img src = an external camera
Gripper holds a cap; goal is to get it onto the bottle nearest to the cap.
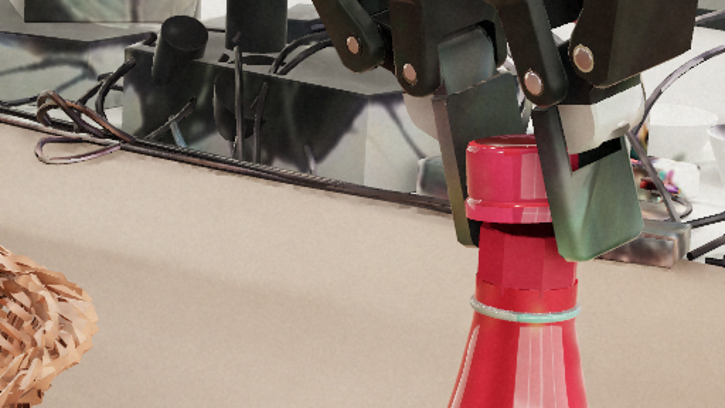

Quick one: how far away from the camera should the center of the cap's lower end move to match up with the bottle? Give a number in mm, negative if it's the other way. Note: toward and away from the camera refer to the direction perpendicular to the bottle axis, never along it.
1.5

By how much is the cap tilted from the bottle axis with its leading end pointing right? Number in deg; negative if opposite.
5

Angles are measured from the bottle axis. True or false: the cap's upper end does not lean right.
true

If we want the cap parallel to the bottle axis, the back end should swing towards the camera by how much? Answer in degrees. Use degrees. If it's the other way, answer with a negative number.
5

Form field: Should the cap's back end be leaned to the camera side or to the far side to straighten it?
The back end should be leaned 5° to the camera side.

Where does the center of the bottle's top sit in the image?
(530, 226)

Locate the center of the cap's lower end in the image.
(528, 214)

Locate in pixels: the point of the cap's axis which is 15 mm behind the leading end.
(527, 150)

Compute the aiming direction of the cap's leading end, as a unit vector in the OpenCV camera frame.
[0.03, 0.99, 0.13]

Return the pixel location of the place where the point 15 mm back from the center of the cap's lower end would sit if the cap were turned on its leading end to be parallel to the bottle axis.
(532, 151)

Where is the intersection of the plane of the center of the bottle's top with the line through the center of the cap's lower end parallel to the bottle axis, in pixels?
(527, 227)
